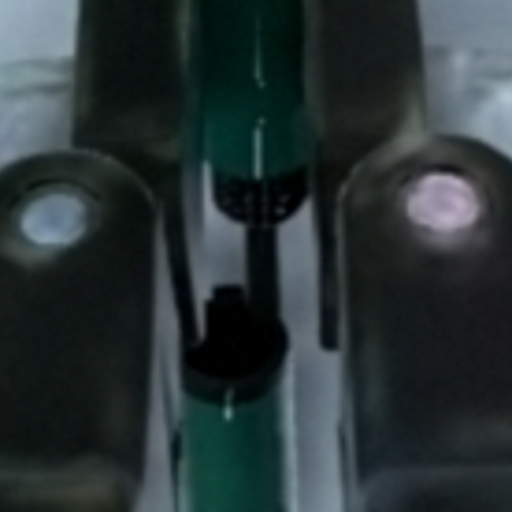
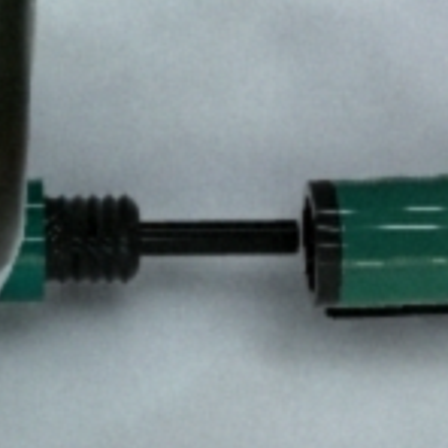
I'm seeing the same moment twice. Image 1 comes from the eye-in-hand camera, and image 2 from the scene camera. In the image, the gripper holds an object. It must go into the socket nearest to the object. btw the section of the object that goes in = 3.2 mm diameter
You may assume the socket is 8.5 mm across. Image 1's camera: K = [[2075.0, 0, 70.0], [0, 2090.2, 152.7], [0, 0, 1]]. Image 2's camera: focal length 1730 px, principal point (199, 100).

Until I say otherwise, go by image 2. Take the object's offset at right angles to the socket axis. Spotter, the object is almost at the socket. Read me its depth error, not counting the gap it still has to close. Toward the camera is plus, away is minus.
-5 mm
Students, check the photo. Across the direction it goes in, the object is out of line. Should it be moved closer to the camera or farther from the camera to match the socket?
Closer
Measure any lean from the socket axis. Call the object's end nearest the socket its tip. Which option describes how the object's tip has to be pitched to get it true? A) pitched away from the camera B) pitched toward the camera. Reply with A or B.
B
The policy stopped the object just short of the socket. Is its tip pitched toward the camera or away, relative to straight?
Its tip is pitched away from the camera.
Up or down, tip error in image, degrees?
Down 2°
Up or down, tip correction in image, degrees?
Up 2°
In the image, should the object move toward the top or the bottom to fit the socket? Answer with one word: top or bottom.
bottom
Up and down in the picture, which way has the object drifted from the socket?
Up
